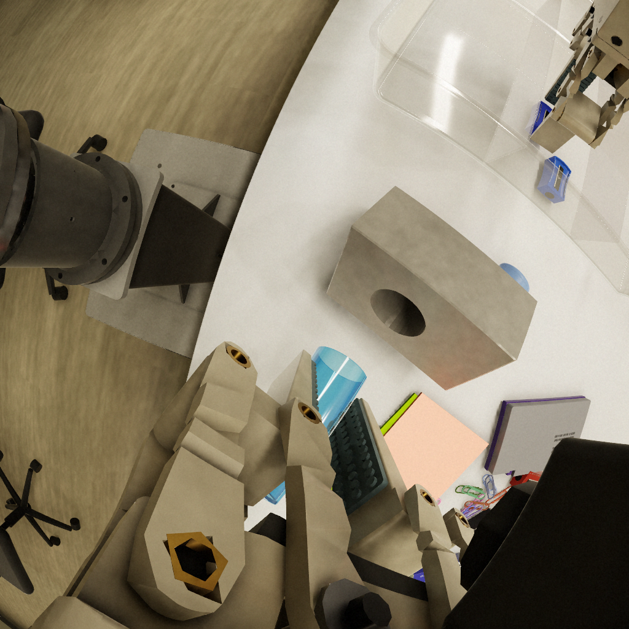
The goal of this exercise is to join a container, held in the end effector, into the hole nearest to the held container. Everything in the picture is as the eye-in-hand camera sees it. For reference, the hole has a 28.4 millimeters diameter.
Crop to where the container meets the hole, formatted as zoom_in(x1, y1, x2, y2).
zoom_in(280, 240, 470, 430)
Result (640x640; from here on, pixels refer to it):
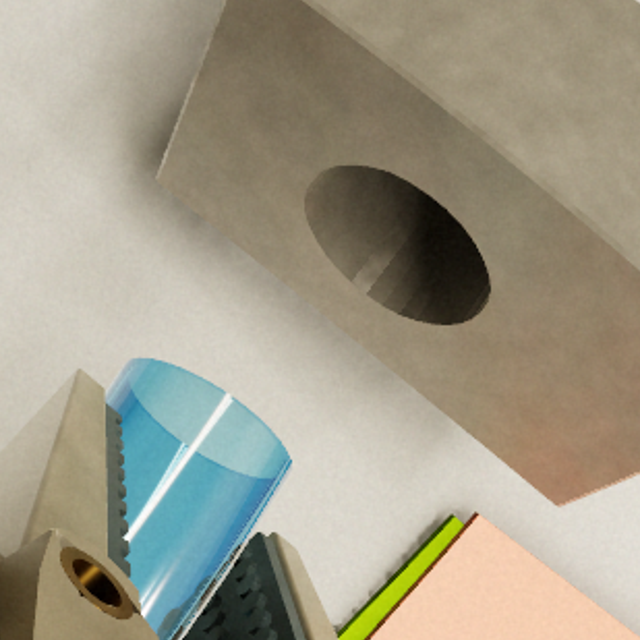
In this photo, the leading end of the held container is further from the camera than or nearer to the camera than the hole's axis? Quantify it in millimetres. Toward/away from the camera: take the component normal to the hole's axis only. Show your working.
Leading end at (205, 422), hole at (394, 248)
Gap along the axis ≈ 32.4 mm
Pushed straight in, it lands at (343, 251)
Its miss has a component of 33.6 px further from the camera
Scale that way ≈ 3.89 px/mm
Offset = 33.6 / 3.89 = 8.6 mm
Answer: Further, 8.6 mm
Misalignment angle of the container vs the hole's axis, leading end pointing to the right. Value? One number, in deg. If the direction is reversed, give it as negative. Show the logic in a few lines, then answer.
Leading end at (205, 422)
10 mm back along its center line: (162, 485)
If it were straight, that would be at (157, 481)
The difference has a component of 7.0 px to the right
At about 8.03 px/mm, that's 7.0 / 8.03 = 0.9 mm
Its rear end leans asin(0.9 / 10) = 5° that way, so its leading end points to the left
Answer: -5
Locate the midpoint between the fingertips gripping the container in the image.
(137, 530)
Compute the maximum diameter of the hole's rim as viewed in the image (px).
213 px
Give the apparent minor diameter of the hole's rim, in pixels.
117 px
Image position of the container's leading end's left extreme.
(122, 366)
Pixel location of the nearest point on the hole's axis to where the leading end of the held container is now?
(254, 431)
